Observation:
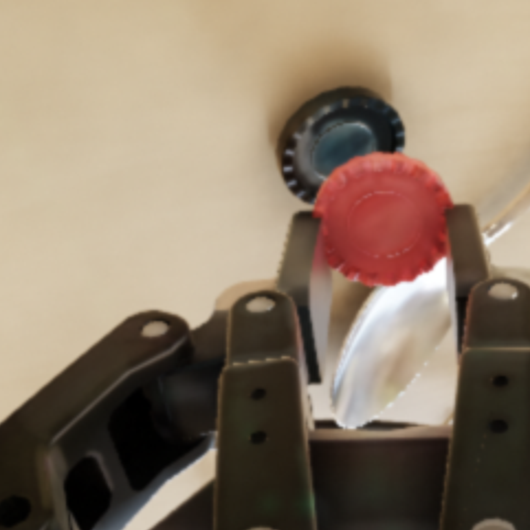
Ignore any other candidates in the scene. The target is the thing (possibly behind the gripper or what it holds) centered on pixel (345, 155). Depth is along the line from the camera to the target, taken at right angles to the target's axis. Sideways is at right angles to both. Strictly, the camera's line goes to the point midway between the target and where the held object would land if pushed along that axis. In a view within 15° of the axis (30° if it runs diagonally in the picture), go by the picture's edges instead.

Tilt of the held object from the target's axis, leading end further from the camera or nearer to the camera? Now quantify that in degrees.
further, 24 degrees
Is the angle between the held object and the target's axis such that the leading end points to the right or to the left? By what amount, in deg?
right, 13 degrees
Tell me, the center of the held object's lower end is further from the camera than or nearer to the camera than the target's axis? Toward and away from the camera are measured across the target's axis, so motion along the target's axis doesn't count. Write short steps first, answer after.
Leading end at [383, 216], target at [345, 155]
Gap along the axis ≈ 18.5 mm
Pushed straight on, it lands at [352, 169]
Its miss has a component of 16.3 px further from the camera
Scale that way ≈ 3.08 px/mm
Offset = 16.3 / 3.08 = 5.3 mm
Answer: further
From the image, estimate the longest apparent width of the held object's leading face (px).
140 px
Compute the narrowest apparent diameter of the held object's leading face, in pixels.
125 px
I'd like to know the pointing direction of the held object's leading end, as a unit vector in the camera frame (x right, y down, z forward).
[-0.06, -0.50, 0.87]
